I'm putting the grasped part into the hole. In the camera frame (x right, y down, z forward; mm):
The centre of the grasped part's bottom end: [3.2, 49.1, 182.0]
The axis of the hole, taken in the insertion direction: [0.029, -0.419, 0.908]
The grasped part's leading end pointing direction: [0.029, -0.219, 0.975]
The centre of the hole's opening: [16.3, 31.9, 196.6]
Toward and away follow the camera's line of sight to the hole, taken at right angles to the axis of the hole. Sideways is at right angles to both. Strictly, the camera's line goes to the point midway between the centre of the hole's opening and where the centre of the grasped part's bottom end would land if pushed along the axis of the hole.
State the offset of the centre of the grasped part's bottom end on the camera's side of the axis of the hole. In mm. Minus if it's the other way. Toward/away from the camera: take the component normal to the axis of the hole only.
-8.9
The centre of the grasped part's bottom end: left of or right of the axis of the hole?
left
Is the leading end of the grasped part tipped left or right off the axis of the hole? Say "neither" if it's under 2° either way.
neither
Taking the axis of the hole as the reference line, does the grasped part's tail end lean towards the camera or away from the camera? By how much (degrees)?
12.1° towards
